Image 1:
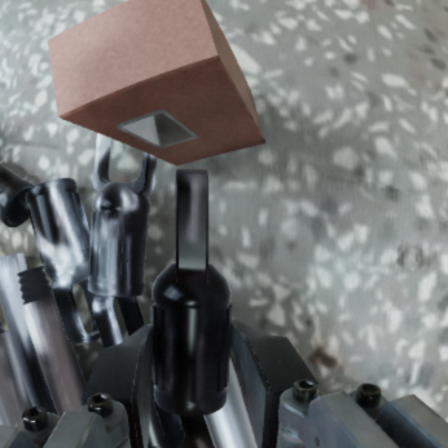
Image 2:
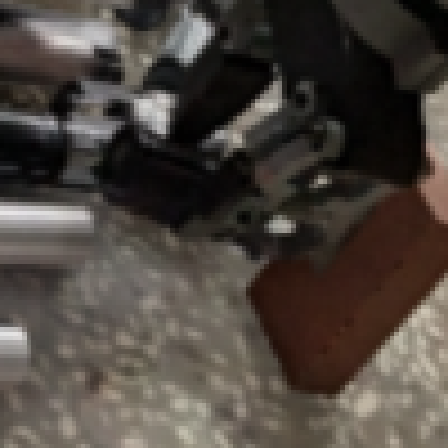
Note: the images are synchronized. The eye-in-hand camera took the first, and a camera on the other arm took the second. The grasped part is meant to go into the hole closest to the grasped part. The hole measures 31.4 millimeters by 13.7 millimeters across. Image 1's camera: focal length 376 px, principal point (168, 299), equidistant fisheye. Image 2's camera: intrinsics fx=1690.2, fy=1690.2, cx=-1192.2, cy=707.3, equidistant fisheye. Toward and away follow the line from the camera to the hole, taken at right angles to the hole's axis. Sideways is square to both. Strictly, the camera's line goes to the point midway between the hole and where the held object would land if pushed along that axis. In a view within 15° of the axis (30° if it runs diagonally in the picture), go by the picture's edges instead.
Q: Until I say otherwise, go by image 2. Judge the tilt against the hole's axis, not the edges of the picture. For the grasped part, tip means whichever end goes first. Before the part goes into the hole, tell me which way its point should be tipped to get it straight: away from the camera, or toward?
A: Away
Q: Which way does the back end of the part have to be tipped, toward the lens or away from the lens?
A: Toward the lens
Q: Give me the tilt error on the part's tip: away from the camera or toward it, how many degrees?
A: Toward the camera, 11°
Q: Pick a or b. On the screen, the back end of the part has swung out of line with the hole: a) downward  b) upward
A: b
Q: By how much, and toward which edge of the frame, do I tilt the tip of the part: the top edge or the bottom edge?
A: 8° toward the top edge
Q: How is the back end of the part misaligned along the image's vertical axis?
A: Tilted up
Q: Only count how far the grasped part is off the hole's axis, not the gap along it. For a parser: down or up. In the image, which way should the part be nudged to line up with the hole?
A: up
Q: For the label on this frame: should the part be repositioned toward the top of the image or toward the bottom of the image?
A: Top
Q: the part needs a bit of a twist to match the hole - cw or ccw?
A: ccw
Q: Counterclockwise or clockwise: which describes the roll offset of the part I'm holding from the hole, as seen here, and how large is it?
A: Clockwise, 18°.
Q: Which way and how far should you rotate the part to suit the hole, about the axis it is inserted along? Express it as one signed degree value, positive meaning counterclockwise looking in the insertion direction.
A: +18°
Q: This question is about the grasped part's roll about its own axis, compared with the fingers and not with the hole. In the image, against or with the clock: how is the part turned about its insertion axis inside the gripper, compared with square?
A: against the clock
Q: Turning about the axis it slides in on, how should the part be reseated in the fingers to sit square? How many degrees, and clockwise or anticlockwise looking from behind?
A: 2 degrees clockwise
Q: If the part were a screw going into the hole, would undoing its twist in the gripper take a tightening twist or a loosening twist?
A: It would take a tightening twist of 2 degrees.
